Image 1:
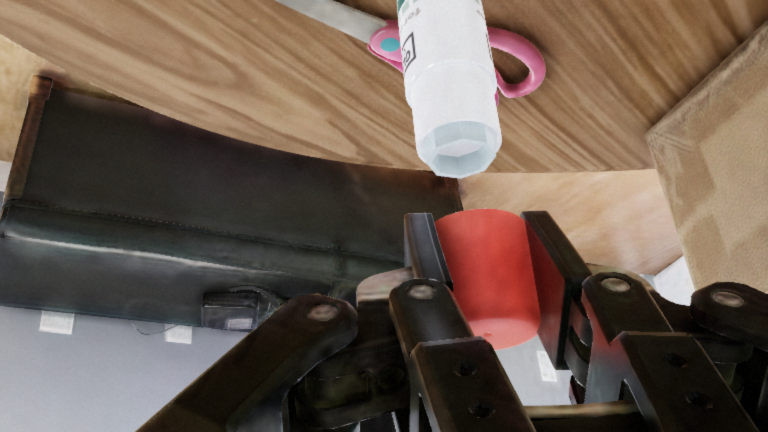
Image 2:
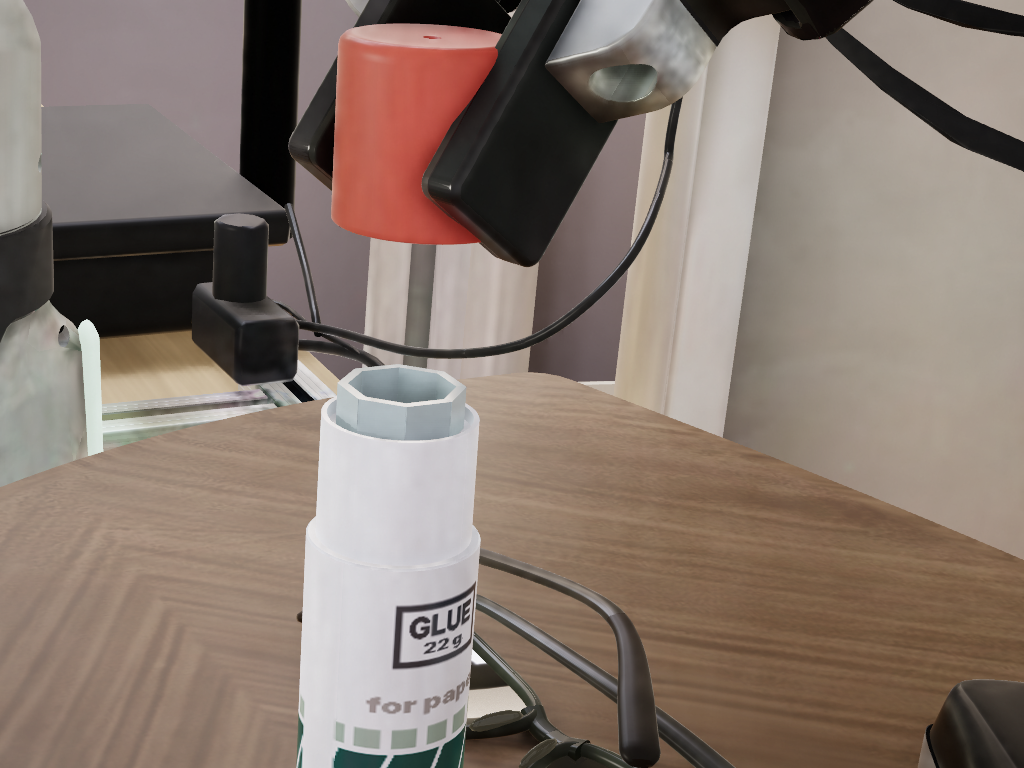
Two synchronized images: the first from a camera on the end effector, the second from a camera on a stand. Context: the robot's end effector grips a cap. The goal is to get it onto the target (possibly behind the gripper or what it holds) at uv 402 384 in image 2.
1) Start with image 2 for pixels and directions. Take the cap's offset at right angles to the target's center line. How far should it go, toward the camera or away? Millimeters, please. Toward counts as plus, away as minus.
+1.3 mm

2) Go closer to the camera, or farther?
Closer.

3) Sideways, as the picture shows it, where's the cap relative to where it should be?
Too far right
